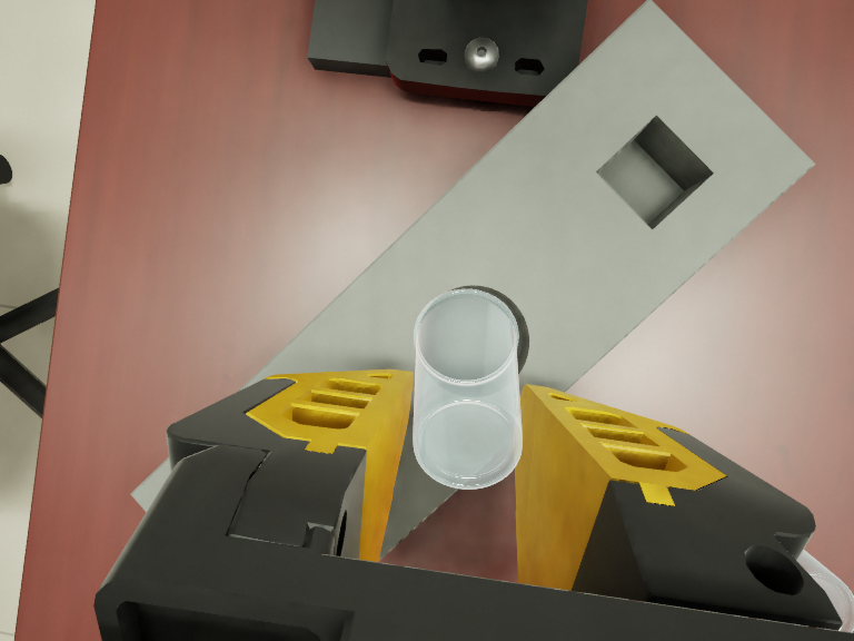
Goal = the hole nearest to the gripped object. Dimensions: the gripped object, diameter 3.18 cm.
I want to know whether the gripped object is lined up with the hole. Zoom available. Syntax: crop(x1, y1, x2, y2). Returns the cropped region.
crop(300, 200, 600, 500)
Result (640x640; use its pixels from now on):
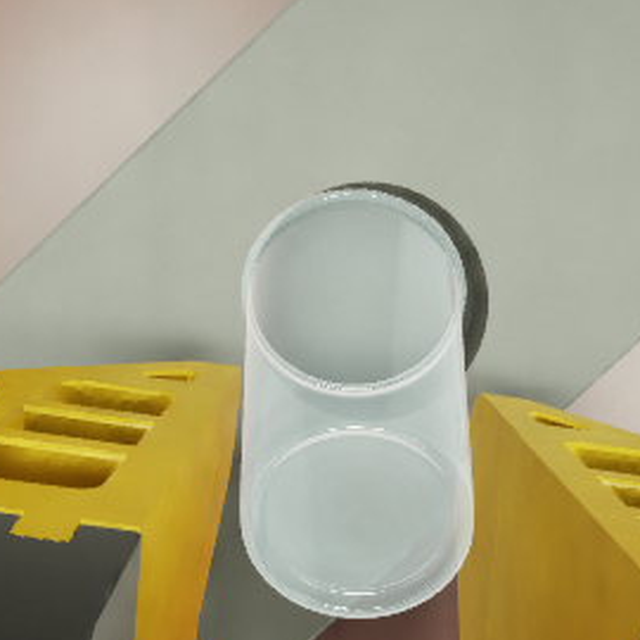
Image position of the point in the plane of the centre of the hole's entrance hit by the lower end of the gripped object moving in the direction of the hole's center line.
[353, 291]
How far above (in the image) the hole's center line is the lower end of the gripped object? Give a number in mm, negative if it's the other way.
1
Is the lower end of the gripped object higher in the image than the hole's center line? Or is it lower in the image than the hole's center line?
Higher
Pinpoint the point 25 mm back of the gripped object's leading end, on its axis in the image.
[354, 378]
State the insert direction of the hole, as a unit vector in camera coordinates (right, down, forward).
[0.08, 0.00, 1.00]
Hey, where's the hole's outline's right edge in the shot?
[488, 301]
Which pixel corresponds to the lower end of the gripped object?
[353, 293]
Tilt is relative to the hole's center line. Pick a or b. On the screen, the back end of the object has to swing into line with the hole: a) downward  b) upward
b
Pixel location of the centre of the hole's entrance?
[368, 301]
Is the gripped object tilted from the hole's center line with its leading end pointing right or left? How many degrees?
1° left
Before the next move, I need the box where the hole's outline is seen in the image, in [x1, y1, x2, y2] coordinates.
[249, 182, 488, 420]
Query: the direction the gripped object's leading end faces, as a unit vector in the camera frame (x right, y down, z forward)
[0.06, -0.39, 0.92]
